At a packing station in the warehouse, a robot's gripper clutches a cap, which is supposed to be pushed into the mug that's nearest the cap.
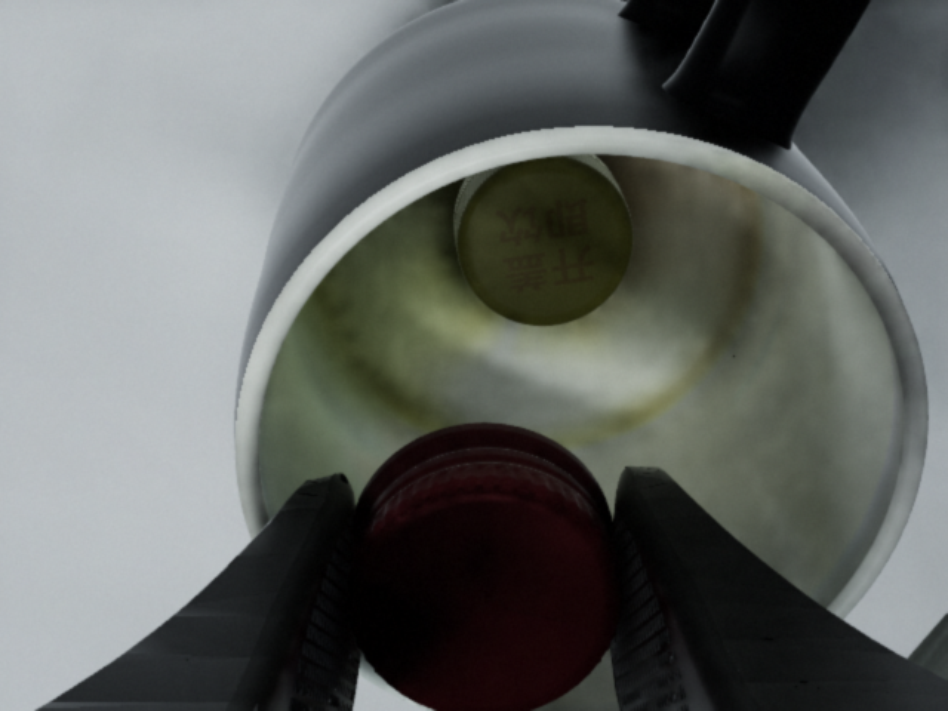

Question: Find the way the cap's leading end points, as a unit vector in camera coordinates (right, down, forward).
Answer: [-0.02, -0.33, 0.94]
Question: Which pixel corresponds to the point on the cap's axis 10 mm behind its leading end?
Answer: (484, 591)
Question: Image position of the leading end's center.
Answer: (481, 544)
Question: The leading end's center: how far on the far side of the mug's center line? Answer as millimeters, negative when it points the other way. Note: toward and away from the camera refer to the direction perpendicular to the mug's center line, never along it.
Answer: 5
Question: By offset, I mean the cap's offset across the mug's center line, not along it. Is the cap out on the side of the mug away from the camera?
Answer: Yes
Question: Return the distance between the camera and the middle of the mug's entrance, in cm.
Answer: 12.4 cm
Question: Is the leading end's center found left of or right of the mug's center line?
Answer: Left
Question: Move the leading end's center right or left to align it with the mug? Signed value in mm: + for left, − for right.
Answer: -13
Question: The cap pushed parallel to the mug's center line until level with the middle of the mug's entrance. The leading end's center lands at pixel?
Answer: (481, 525)
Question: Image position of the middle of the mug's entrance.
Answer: (582, 475)
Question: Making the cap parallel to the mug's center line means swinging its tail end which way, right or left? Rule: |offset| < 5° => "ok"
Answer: ok
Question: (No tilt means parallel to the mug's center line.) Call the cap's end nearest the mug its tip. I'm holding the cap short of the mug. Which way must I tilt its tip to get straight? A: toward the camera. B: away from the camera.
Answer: A
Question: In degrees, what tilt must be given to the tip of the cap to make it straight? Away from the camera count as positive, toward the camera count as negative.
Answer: -5°
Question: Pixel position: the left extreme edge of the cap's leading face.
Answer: (351, 559)
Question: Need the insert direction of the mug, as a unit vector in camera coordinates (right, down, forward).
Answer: [-0.01, -0.42, 0.91]
